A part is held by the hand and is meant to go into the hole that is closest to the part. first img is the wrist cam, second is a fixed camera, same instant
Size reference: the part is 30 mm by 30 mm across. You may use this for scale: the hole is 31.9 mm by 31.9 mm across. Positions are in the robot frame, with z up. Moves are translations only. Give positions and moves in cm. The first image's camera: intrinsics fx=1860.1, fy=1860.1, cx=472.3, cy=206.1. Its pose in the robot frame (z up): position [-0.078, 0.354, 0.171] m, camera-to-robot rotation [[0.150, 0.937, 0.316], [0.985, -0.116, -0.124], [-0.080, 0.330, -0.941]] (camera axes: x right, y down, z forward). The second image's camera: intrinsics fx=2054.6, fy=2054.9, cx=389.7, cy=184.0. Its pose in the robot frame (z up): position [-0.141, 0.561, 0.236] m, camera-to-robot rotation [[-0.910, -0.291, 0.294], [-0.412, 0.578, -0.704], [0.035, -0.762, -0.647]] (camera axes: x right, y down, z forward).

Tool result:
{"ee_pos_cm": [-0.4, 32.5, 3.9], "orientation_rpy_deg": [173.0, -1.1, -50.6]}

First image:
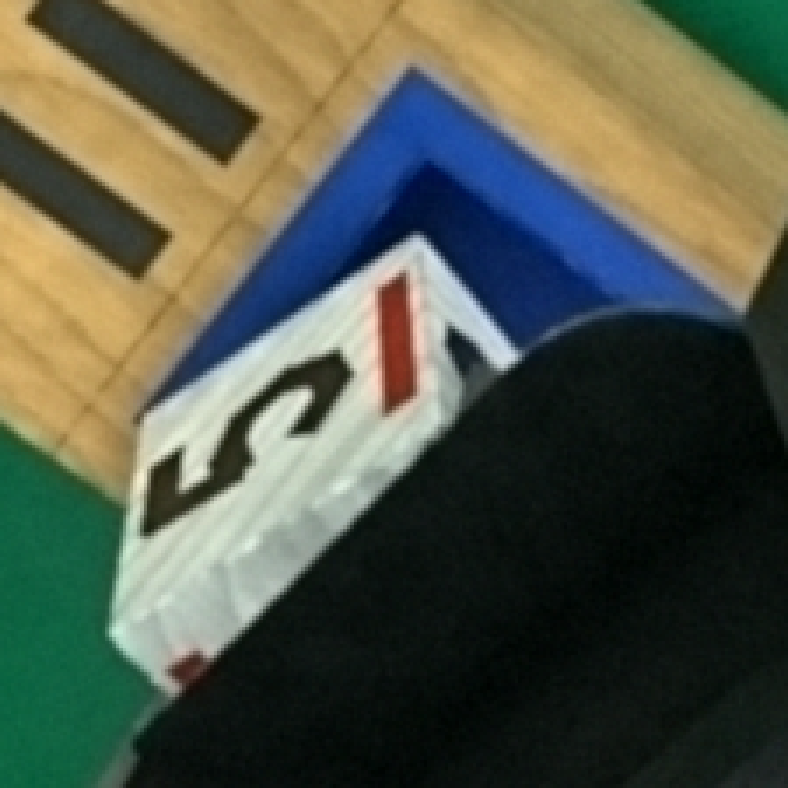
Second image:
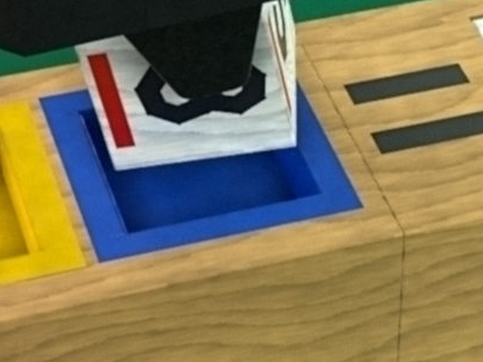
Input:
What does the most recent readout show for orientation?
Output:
[173.0, -1.1, -50.6]
